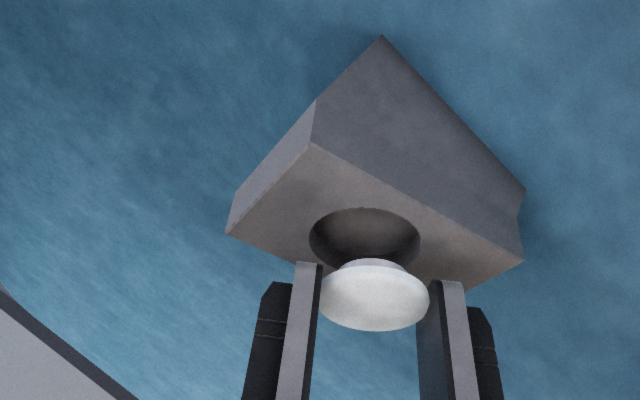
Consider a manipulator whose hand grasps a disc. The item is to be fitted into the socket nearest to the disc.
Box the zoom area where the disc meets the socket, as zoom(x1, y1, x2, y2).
zoom(260, 80, 520, 340)
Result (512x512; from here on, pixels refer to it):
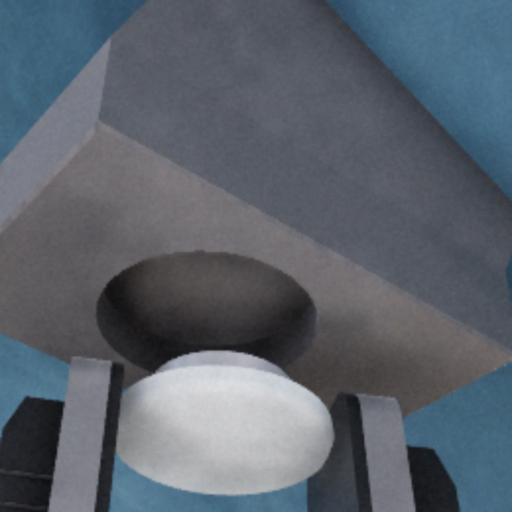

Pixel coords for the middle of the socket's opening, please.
[205, 322]

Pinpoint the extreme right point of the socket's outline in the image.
[317, 327]

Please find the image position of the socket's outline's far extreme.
[203, 383]

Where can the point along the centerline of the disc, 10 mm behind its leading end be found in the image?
[219, 457]

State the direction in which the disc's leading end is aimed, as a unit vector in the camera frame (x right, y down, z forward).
[0.09, -0.77, 0.63]

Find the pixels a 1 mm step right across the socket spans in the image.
7.2

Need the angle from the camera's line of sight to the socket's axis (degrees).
54°

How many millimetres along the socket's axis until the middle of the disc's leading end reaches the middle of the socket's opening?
10 mm

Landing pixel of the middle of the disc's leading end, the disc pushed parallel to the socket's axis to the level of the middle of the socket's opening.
[223, 331]

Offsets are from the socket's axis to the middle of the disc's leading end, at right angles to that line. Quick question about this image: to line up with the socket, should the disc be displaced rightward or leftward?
It should be displaced leftward.

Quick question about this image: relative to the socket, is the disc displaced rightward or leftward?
It's displaced rightward.
